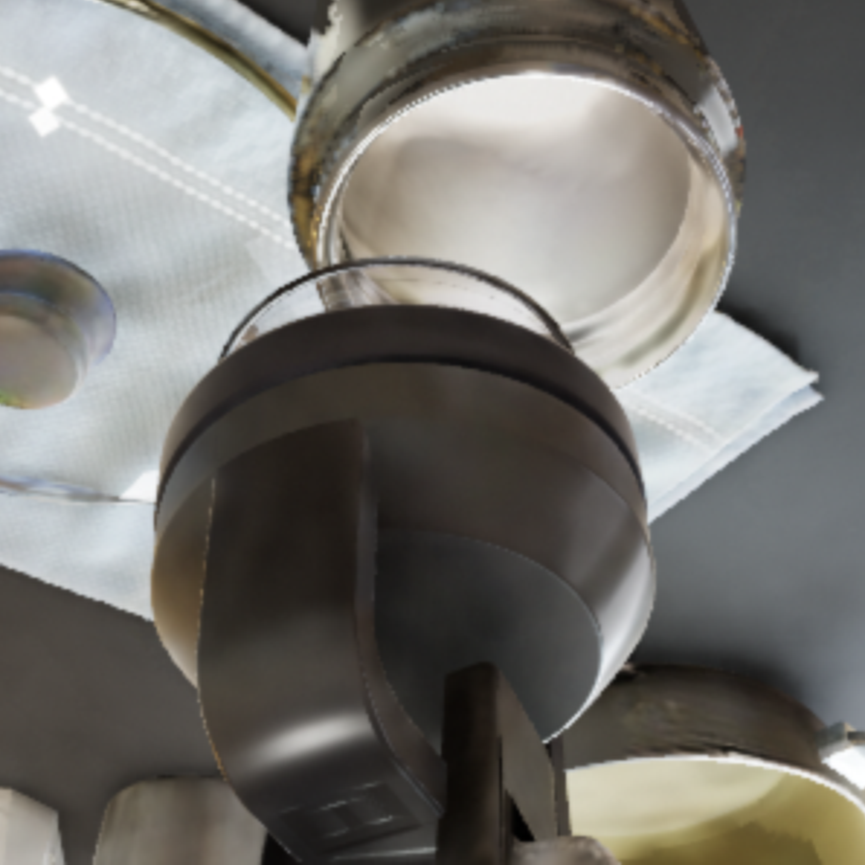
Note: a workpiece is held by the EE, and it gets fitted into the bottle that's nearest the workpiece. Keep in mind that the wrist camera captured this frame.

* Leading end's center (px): [397, 405]
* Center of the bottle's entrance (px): [522, 260]
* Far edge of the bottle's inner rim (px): [522, 405]
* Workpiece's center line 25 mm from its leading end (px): [401, 506]
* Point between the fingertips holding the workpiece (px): [419, 738]
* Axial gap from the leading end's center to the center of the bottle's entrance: 8.0 mm
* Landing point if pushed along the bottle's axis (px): [398, 375]
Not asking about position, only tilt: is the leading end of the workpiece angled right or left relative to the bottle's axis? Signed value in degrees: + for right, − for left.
-2
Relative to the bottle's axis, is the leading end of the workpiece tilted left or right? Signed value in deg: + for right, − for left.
-2
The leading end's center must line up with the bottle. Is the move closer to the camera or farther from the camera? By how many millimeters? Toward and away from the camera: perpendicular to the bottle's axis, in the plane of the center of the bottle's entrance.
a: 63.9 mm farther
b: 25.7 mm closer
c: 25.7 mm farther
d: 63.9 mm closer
b
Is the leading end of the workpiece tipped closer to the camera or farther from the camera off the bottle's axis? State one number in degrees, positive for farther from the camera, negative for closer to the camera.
3
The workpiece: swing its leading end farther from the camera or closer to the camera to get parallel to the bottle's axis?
Closer
